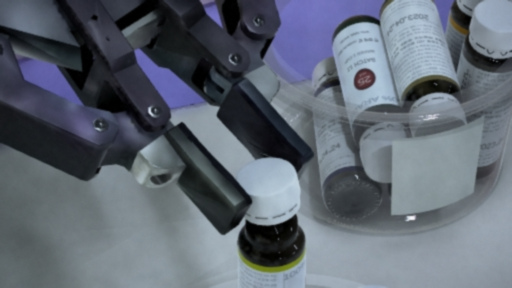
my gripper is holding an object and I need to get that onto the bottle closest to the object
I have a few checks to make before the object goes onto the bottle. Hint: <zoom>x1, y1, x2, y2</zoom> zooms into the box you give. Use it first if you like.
<zoom>210, 170, 310, 270</zoom>
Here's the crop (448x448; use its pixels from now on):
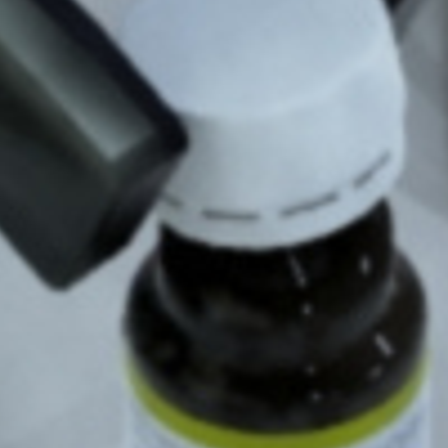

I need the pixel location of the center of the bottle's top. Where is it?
(275, 225)

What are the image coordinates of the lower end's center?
(272, 163)

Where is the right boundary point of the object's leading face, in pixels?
(405, 148)

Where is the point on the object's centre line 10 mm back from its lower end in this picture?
(254, 62)

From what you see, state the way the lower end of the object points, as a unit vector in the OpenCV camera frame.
[0.14, 0.78, 0.60]

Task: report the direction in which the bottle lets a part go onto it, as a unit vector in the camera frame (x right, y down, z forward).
[0.01, 0.75, 0.67]

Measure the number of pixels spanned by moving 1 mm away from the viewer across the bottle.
9.0

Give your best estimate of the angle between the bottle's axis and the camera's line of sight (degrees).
46

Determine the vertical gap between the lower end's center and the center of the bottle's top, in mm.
6.6

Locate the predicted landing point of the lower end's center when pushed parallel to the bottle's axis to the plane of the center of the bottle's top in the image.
(272, 224)

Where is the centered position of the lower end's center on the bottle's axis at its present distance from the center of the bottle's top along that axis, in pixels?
(275, 163)

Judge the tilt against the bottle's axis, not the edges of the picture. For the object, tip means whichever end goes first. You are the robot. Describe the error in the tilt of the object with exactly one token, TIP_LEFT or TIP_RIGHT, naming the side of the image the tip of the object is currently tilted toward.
TIP_RIGHT

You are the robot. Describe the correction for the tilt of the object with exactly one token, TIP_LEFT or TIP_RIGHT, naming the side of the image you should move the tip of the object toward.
TIP_LEFT

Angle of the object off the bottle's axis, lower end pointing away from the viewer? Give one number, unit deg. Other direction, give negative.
-4
